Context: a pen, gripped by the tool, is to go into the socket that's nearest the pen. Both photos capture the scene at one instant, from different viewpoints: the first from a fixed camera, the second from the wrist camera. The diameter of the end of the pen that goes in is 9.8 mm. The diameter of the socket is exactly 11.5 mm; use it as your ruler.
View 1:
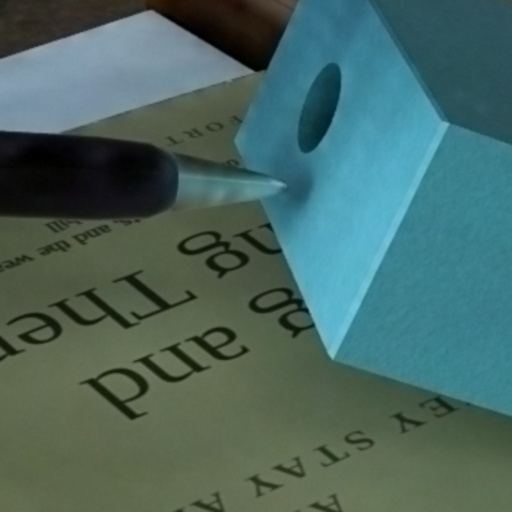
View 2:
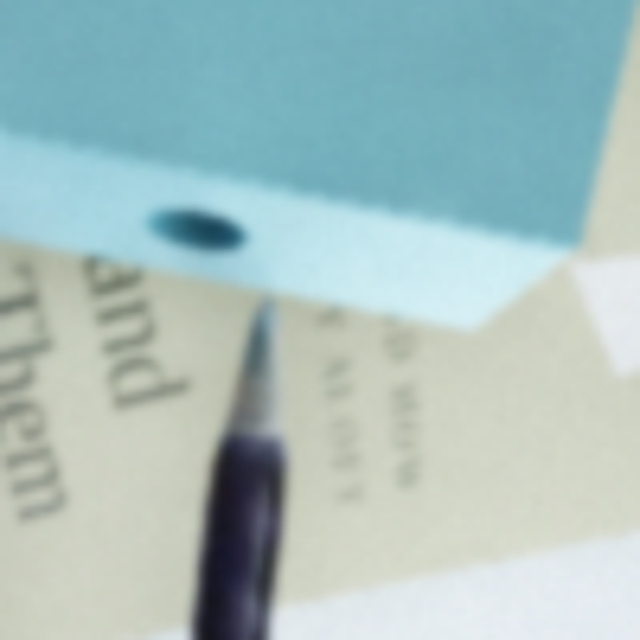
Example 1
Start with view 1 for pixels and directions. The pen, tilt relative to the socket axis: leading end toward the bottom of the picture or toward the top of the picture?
Up

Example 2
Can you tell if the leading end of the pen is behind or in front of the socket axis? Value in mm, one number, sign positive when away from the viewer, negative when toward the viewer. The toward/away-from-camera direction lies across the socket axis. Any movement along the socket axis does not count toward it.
-7.0

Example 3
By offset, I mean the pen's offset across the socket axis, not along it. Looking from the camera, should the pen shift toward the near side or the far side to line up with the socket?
Far side

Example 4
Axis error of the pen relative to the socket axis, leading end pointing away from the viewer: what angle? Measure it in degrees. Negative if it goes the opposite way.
3

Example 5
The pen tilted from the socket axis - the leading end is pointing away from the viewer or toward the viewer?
Away
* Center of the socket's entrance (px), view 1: [319, 107]
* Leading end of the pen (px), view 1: [288, 187]
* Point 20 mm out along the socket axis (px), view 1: [168, 55]
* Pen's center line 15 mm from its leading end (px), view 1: [168, 181]
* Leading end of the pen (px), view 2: [268, 296]
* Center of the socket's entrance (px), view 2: [195, 230]
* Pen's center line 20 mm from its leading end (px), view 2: [248, 477]
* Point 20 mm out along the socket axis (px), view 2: [159, 420]
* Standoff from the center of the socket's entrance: 3.0 mm
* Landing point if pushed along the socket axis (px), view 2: [273, 269]
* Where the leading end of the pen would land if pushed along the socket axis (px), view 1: [310, 194]

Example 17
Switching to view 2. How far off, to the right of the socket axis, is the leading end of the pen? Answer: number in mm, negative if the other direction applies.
9.3

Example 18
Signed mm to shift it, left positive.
9.3 mm

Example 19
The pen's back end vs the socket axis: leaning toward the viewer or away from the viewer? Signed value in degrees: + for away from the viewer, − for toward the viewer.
14

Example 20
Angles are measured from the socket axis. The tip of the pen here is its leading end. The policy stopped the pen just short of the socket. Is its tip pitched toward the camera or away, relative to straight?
Its tip is pitched toward the camera.
